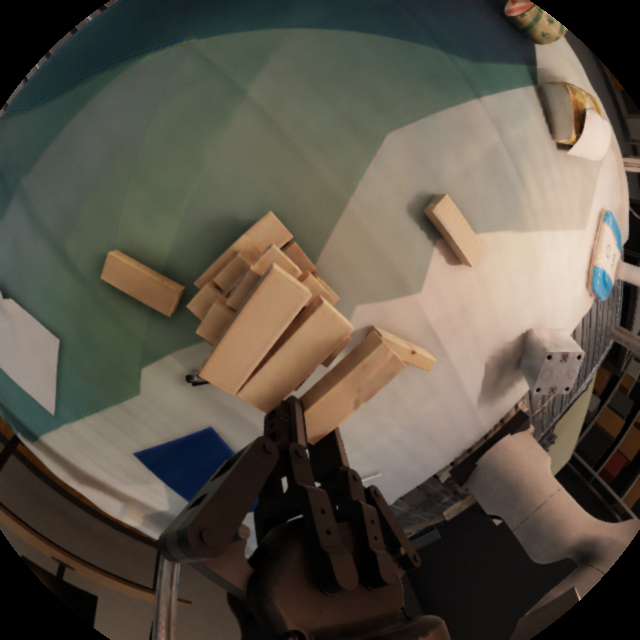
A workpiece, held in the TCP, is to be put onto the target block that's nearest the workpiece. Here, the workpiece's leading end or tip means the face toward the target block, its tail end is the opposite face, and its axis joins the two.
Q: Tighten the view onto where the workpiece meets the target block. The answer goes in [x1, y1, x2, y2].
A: [170, 210, 460, 500]
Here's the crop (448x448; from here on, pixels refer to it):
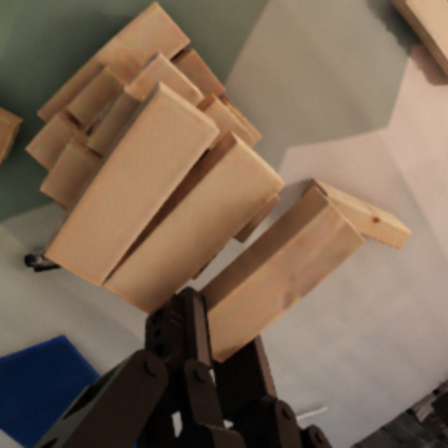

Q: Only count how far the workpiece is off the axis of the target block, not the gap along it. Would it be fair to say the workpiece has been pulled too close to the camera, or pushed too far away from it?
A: pushed

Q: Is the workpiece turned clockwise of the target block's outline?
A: Yes.

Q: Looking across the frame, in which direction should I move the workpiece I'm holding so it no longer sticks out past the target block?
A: To the left.

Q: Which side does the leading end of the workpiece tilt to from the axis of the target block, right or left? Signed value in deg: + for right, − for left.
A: 0
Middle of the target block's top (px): (189, 239)
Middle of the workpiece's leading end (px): (260, 270)
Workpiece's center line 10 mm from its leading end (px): (267, 286)
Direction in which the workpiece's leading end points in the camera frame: [-0.19, -0.37, 0.91]
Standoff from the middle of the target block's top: 1 mm
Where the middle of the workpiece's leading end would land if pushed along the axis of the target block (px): (260, 269)
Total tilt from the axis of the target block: 1°
